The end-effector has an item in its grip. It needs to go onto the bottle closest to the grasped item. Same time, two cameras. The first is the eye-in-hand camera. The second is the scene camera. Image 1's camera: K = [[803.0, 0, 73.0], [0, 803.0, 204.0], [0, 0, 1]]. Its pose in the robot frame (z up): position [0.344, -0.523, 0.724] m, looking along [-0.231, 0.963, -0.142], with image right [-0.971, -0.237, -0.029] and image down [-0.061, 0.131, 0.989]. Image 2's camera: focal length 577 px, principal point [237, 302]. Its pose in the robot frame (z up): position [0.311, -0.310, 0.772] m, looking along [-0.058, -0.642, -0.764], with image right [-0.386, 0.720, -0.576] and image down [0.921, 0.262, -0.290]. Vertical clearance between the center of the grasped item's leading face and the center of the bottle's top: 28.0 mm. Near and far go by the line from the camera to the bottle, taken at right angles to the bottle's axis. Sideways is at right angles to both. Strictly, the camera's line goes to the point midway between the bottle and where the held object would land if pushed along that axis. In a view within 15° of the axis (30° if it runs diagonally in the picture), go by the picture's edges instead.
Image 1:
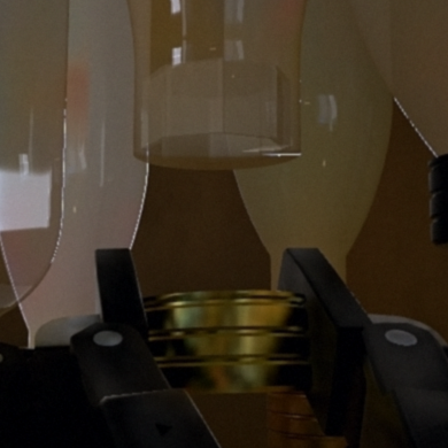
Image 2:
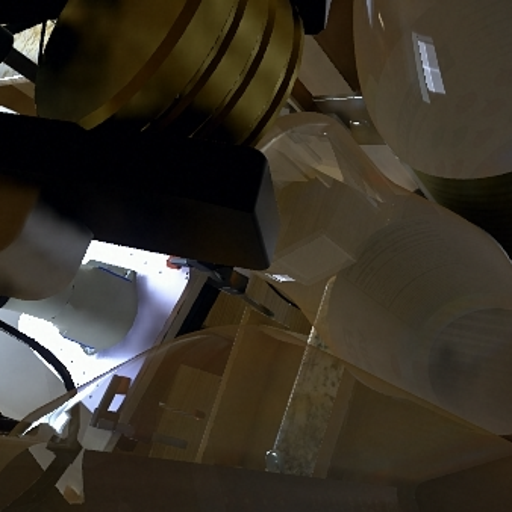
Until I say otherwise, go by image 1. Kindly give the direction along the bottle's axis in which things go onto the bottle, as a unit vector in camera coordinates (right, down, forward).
[0.03, -0.99, 0.14]

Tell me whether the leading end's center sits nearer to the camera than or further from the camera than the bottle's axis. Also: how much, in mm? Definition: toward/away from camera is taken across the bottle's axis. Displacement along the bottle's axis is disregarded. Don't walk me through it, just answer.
Further, 4.9 mm

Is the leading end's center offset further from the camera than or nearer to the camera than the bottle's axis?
Further

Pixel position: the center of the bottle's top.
[215, 154]

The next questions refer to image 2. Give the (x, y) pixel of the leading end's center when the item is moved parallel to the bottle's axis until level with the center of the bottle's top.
[300, 181]

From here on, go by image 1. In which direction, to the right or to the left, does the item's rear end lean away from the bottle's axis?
Right

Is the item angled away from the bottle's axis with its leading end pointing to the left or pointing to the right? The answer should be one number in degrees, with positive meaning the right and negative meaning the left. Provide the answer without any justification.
-4

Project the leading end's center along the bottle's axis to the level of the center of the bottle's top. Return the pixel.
[216, 159]

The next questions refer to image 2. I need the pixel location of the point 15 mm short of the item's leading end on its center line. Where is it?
[128, 26]

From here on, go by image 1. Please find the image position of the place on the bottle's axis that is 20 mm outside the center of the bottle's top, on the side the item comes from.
[215, 256]

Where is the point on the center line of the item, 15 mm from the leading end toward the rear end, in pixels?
[220, 377]

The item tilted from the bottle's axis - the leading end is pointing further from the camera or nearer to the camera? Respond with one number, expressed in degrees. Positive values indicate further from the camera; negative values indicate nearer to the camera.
+4

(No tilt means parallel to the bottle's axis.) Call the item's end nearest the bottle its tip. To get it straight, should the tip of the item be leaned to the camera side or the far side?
Lean it 4° to the camera side.

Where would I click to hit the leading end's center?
[215, 299]

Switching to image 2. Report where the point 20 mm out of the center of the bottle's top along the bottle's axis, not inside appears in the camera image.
[213, 134]

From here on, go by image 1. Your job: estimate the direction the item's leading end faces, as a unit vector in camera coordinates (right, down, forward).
[-0.02, -0.98, 0.22]

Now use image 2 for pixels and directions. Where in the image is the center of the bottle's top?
[277, 188]

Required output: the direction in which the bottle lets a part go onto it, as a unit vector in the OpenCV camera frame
[0.58, 0.29, 0.76]

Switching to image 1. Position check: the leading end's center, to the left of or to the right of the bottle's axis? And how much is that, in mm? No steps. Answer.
Right, 0.2 mm

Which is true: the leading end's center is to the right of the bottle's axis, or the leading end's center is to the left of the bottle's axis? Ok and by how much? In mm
Right, 0.2 mm

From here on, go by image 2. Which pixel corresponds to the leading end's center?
[206, 95]
